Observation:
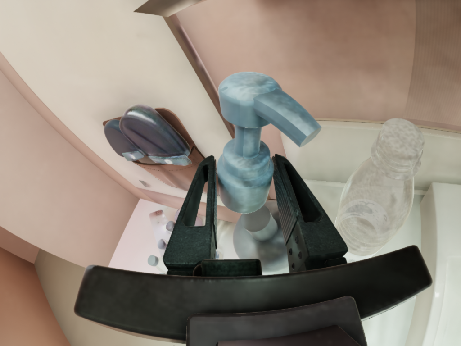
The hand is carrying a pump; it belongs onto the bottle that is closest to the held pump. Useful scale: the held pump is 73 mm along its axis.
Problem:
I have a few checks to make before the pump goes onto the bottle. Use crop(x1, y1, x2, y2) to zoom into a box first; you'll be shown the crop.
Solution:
crop(30, 60, 280, 310)
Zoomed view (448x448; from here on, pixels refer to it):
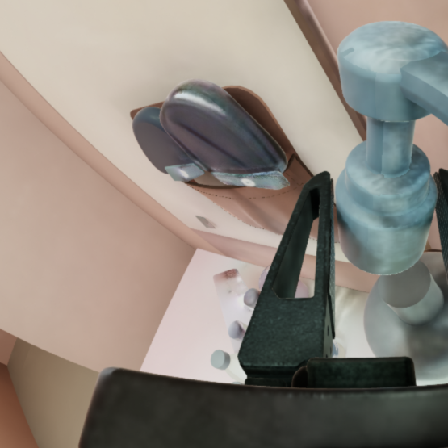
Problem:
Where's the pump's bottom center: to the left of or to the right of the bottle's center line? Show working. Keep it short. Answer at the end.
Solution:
Bottom at (382, 237), bottle at (403, 282)
Gap along the axis ≈ 38.6 mm
Pushed straight on, it lands at (411, 280)
Its miss has a component of 8.0 px to the right
Scale that way ≈ 2.28 px/mm
Offset = 8.0 / 2.28 = 3.5 mm
=> right
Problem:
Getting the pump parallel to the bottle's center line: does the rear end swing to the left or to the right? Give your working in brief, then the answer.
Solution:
Bottom at (382, 237)
50 mm back along its center line: (391, 119)
If it were straight, that would be at (314, 137)
The difference has a component of 74.5 px to the right
At about 4.05 px/mm, that's 74.5 / 4.05 = 18.4 mm
Its rear end leans asin(18.4 / 50) = 22° that way, so its bottom points to the left
=> left
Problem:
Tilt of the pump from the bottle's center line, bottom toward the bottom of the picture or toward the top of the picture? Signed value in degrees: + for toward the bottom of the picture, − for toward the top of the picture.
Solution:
+3
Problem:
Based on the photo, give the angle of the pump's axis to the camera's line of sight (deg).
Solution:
34
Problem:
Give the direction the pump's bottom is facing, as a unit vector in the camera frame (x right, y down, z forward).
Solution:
[0.01, 0.63, 0.77]
